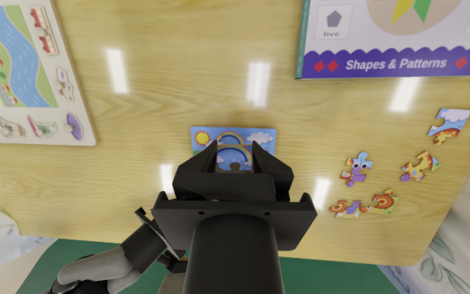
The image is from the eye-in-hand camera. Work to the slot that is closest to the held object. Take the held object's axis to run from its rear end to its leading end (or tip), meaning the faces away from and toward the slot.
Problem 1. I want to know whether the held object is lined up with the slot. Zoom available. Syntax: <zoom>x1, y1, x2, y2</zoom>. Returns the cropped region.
<zoom>170, 100, 290, 220</zoom>
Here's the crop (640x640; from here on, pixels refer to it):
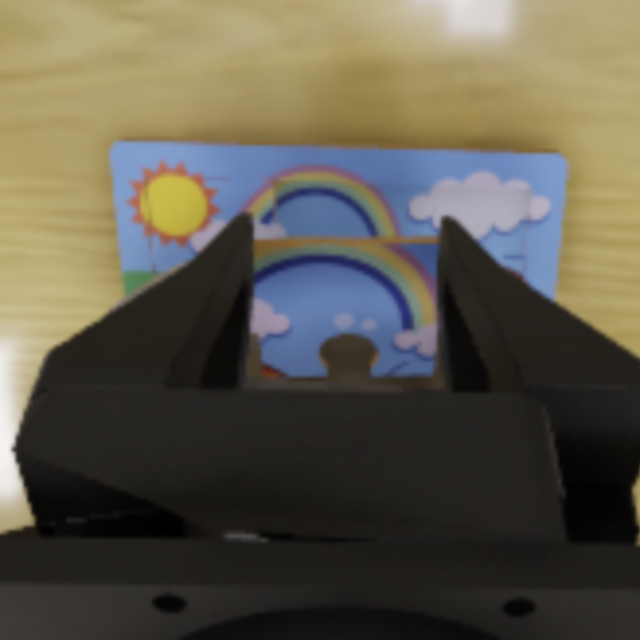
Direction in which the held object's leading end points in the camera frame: [0.02, 0.77, 0.64]
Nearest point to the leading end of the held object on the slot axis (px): [301, 380]

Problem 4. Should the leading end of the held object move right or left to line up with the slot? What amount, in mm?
12 mm left
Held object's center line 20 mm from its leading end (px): [347, 314]
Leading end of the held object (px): [348, 372]
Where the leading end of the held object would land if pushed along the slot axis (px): [349, 378]
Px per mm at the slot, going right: 4.0

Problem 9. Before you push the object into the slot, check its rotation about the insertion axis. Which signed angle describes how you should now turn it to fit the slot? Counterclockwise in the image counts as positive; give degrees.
-6°

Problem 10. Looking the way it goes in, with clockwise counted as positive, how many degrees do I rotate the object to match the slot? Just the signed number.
+6
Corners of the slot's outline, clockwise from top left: [158, 369], [451, 390], [451, 404], [153, 382]
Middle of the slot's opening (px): [301, 386]
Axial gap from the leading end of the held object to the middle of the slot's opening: 2 mm
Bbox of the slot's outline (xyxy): [153, 369, 451, 404]
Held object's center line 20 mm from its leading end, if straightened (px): [348, 313]
